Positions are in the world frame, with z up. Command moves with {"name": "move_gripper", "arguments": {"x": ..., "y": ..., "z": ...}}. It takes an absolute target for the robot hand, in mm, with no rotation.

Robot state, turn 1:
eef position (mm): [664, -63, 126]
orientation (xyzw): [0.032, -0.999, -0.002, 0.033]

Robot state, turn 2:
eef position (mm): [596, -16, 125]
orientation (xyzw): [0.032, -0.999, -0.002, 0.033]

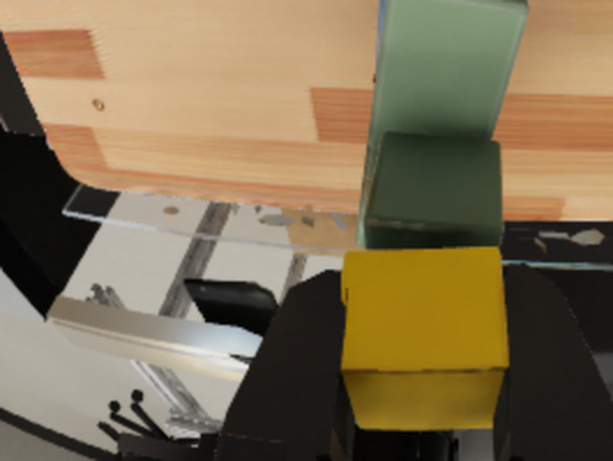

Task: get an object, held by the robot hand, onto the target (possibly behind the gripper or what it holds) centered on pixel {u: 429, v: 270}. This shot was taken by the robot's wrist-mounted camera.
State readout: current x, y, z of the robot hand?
[596, -16, 125]

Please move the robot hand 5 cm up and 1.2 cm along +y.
{"name": "move_gripper", "arguments": {"x": 596, "y": -4, "z": 175}}

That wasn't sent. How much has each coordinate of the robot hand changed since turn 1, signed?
[-68, 47, -1]
